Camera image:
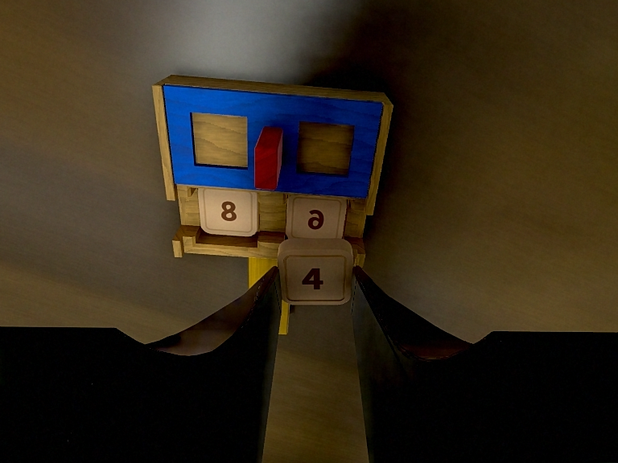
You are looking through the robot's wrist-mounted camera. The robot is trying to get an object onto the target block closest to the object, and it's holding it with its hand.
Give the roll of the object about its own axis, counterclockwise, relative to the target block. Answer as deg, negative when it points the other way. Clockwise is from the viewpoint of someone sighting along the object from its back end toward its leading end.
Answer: 5
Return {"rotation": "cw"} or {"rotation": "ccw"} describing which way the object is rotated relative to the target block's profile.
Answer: {"rotation": "ccw"}
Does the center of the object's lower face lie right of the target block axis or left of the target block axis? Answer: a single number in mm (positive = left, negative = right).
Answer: 0.0
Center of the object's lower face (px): [315, 266]
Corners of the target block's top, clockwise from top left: [287, 190], [348, 195], [341, 246], [284, 242]
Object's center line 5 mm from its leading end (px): [315, 274]
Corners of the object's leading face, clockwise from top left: [277, 237], [352, 237], [349, 292], [282, 292]
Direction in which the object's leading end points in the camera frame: [0.02, -0.56, 0.83]
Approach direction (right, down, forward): [0.02, -0.52, 0.85]
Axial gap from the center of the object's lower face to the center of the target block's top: 37.5 mm
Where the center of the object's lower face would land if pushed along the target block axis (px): [315, 219]
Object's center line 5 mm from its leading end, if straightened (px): [315, 274]
